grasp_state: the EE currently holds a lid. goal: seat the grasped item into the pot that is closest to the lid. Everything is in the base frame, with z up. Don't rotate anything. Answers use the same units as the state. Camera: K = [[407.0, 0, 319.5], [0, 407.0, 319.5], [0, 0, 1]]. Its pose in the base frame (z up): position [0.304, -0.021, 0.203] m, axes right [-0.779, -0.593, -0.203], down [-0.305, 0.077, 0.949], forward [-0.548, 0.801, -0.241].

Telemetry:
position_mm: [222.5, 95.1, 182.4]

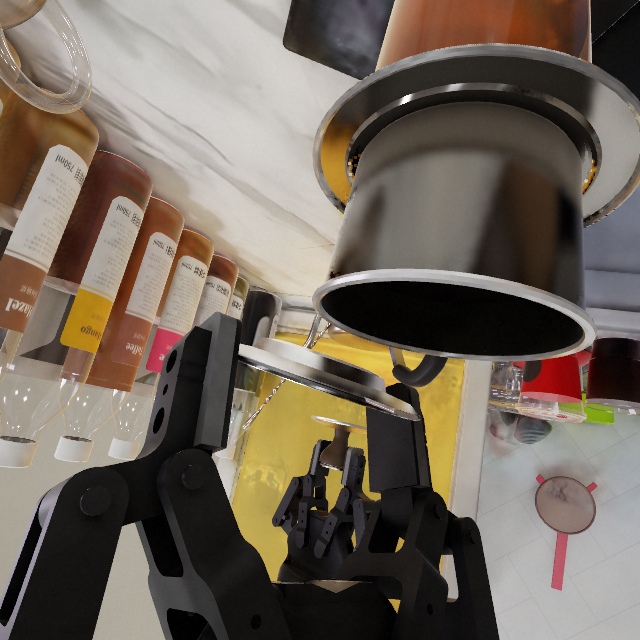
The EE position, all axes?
[222.5, 95.1, 182.4]

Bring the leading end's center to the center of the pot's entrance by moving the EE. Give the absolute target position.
[212.5, 56.4, 172.3]
